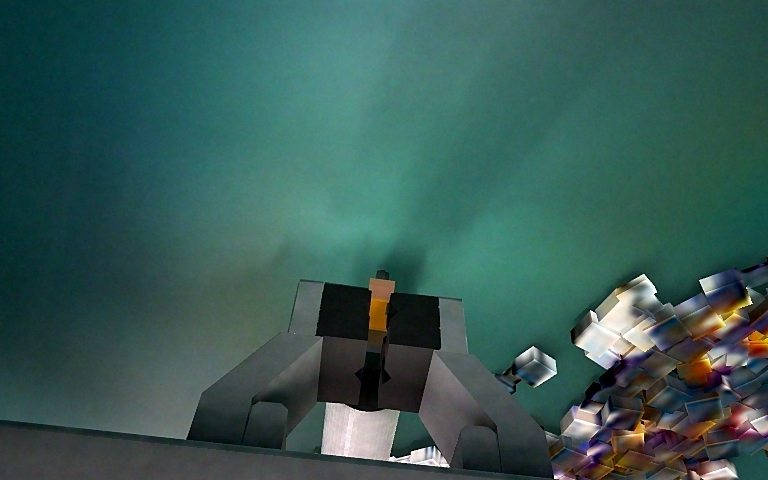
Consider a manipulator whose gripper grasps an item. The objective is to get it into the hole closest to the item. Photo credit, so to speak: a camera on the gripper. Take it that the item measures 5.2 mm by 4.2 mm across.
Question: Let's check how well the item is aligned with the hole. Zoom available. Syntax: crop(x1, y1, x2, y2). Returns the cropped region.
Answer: crop(270, 270, 430, 430)
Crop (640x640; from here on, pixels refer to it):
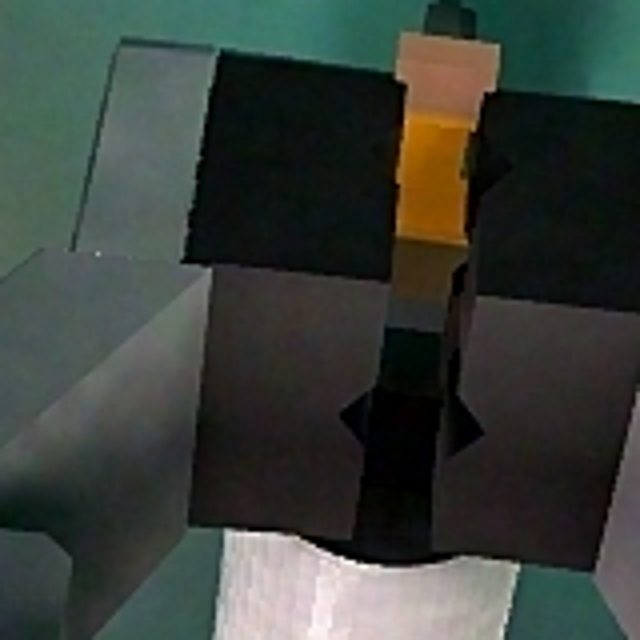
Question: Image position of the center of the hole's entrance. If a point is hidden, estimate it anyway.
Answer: (389, 439)
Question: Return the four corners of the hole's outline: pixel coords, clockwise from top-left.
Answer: (337, 391), (454, 409), (444, 490), (323, 471)
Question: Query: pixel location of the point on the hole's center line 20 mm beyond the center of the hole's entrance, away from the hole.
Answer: (432, 182)
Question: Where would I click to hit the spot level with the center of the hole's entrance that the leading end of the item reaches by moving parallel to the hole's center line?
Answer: (396, 379)
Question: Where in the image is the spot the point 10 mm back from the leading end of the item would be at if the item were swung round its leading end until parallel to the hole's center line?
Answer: (431, 167)
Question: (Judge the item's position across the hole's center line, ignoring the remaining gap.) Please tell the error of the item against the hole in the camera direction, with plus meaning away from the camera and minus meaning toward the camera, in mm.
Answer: +4 mm
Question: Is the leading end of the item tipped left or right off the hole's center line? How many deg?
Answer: 0°
